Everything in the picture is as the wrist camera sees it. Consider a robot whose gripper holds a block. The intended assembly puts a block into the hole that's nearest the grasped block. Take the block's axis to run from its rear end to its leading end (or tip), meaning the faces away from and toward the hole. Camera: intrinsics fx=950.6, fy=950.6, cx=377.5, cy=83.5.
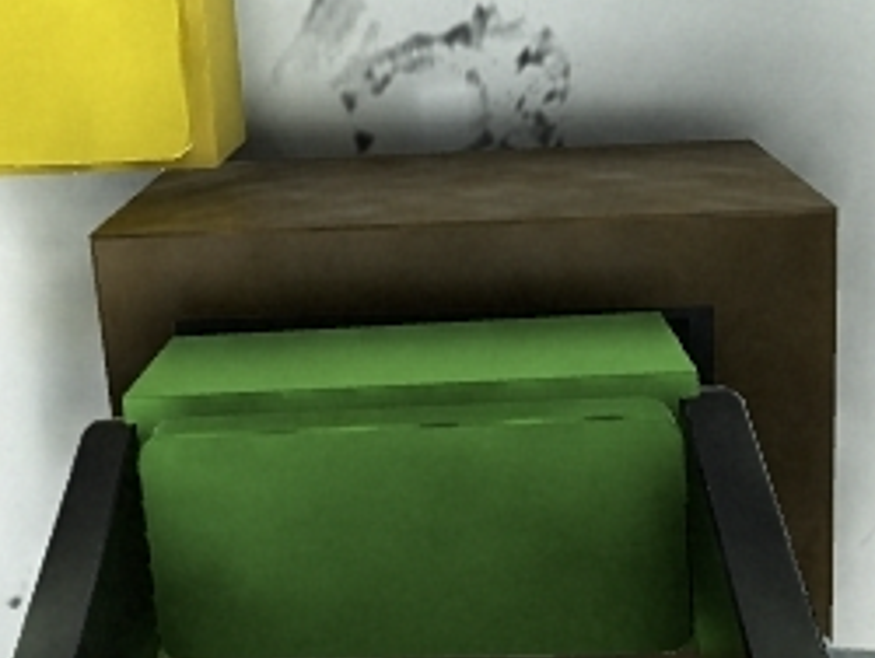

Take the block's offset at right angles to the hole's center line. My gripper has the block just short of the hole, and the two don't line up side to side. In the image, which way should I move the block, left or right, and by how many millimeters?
Right, 3.1 mm
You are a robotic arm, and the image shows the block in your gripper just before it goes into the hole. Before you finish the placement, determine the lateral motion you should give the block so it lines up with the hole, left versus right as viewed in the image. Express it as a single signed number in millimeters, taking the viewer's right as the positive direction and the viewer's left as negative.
+3.1 mm
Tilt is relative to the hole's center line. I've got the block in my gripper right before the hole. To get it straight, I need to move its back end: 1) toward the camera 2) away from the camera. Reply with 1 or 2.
2
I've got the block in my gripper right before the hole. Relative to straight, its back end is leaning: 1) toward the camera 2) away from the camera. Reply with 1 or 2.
1
